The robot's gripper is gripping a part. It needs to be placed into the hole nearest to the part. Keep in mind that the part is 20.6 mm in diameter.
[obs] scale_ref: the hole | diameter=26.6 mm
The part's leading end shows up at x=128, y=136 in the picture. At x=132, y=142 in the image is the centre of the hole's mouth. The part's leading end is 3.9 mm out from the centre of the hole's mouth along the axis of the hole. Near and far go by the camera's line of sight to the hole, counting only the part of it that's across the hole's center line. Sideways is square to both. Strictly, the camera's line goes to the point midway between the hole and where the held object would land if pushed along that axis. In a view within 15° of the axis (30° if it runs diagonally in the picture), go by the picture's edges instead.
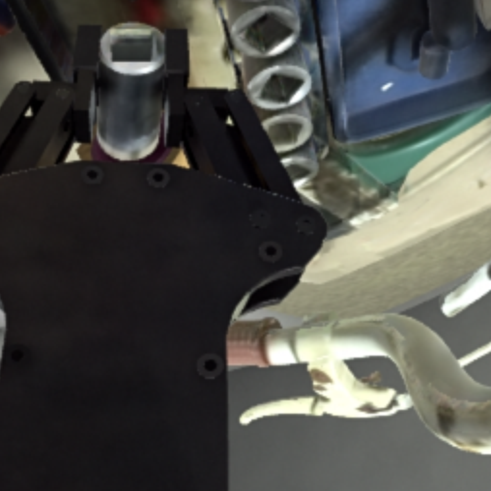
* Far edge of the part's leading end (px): x=116, y=114
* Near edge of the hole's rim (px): x=148, y=167
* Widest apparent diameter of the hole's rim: 78 px
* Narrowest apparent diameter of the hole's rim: 57 px
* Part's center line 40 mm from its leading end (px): x=132, y=57
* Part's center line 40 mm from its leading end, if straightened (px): x=80, y=59
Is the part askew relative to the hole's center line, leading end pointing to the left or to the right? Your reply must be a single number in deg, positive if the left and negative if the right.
19
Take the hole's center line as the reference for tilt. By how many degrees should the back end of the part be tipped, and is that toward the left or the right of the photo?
19°, toward the left.
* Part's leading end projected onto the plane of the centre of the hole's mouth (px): x=131, y=142
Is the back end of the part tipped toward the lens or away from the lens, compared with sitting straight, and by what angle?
Toward the lens, 12°
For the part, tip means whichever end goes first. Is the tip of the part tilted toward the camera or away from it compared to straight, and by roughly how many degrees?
Away from the camera, 12°
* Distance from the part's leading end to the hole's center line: 0.03 cm
